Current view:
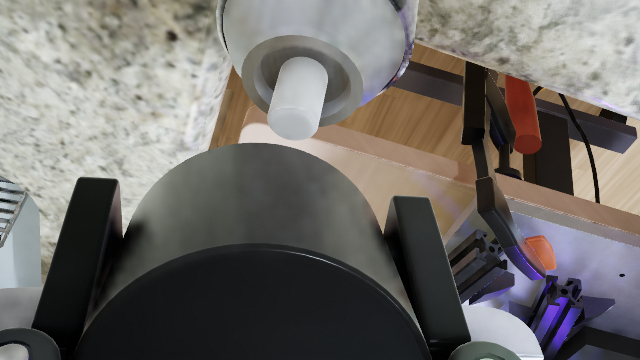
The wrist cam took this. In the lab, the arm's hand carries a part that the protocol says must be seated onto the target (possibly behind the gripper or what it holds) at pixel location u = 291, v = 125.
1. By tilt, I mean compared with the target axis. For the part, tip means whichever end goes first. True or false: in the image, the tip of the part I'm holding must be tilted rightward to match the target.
True
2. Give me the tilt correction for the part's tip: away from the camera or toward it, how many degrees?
Toward the camera, 33.8°
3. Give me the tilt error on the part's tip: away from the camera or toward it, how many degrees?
Away from the camera, 33.8°
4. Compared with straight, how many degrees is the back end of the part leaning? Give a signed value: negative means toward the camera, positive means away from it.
-33.8°
